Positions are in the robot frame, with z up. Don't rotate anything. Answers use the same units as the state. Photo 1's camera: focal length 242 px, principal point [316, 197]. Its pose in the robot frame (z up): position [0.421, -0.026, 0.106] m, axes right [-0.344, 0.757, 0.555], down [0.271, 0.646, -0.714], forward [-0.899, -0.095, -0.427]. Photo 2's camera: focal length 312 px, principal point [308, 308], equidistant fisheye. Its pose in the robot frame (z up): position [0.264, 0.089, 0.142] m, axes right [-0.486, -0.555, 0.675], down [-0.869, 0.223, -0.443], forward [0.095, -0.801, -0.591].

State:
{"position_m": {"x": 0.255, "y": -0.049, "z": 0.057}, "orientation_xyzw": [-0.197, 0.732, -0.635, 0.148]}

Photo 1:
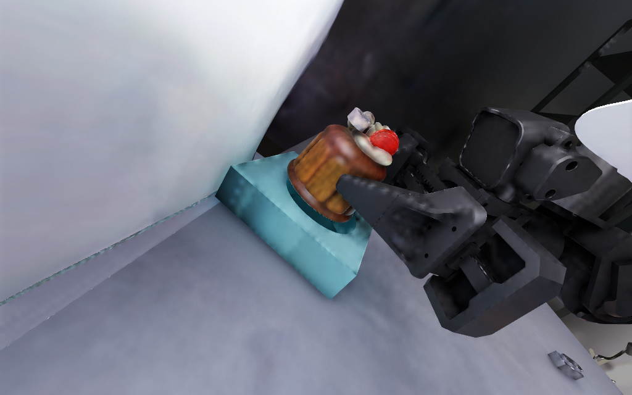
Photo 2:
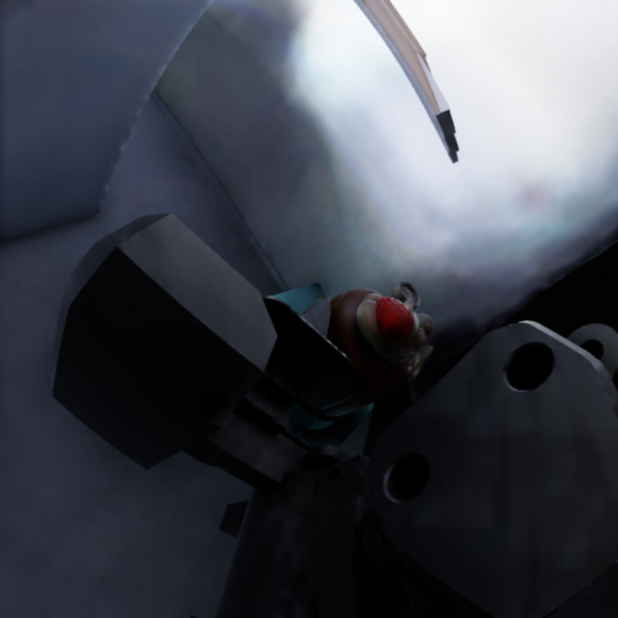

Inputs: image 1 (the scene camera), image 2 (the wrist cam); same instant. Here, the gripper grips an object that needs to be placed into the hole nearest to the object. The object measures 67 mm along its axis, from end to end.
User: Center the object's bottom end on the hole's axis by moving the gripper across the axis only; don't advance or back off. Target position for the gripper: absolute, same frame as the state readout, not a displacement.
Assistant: {"x": 0.256, "y": -0.042, "z": 0.057}
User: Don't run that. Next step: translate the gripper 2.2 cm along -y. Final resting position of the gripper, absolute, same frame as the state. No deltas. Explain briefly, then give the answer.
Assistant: Now at {"x": 0.255, "y": -0.049, "z": 0.057}
Move by {"x": 0.000, "y": -0.022, "z": 0.000}
x: 0.255 + 0.000 = 0.255
y: -0.049 - 0.022 = -0.071
z: 0.057 + 0.000 = 0.057
=> {"x": 0.255, "y": -0.071, "z": 0.057}
